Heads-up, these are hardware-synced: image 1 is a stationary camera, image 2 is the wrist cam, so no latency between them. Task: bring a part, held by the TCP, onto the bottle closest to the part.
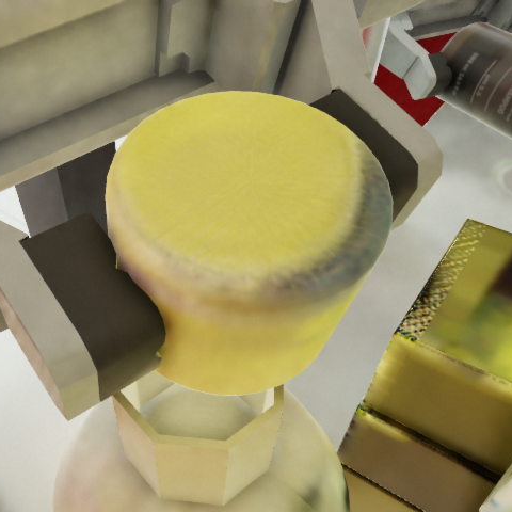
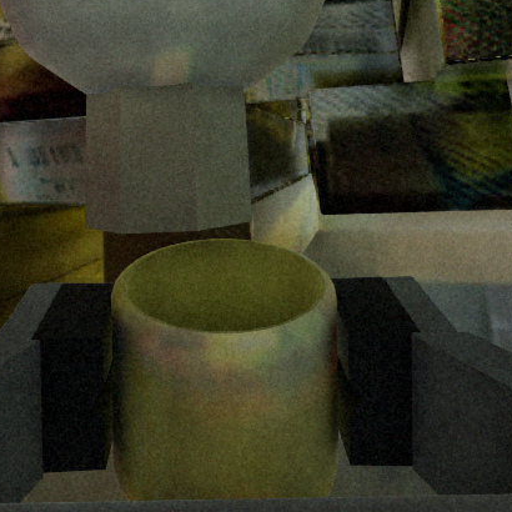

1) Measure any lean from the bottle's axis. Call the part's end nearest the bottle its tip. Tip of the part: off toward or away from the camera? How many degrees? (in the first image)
Away, 10°
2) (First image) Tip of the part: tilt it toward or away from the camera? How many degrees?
Toward, 10°
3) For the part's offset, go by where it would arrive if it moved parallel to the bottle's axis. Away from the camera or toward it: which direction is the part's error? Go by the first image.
Away from the camera.
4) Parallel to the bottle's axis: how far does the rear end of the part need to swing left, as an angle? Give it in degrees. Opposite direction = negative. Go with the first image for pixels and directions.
6
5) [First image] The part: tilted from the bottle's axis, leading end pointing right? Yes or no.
No
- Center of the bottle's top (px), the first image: [198, 371]
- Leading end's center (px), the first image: [221, 297]
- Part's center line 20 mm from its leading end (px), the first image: [243, 211]
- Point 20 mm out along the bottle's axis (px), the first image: [198, 283]
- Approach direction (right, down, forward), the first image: [0.08, 0.62, 0.78]
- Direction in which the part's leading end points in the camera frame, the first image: [0.00, 0.47, 0.89]
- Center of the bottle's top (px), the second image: [172, 219]
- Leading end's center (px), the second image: [223, 277]
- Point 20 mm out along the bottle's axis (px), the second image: [176, 354]
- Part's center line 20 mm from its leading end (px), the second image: [225, 410]
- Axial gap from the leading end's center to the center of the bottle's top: 8 mm
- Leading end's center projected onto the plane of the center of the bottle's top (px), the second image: [220, 221]
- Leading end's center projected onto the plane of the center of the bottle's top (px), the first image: [219, 330]
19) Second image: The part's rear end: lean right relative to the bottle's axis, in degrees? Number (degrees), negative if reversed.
-1
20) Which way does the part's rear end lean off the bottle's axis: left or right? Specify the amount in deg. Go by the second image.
Left, 1°
